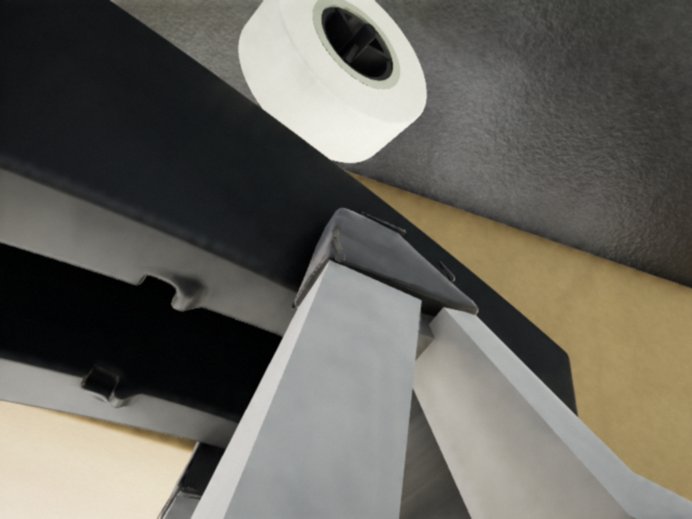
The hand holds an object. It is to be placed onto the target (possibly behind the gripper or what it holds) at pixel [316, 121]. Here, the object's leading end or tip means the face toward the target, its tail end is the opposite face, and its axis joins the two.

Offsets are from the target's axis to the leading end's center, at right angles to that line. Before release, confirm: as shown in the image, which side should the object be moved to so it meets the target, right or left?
Right
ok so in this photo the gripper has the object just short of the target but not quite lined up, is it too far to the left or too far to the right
too far to the left
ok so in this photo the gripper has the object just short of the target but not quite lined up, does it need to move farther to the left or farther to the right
farther to the right
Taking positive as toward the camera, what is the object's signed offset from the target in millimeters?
-8.4 mm
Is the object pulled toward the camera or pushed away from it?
pushed
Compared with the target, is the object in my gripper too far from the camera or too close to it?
It's too far from the camera.
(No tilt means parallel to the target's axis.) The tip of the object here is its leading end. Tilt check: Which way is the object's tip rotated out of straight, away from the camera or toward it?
The tip is rotated 13° away from the camera.
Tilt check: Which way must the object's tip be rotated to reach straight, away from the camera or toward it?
The tip must be rotated 13° toward the camera.
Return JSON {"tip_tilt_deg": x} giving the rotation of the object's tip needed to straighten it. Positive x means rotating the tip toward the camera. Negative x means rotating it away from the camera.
{"tip_tilt_deg": 13}
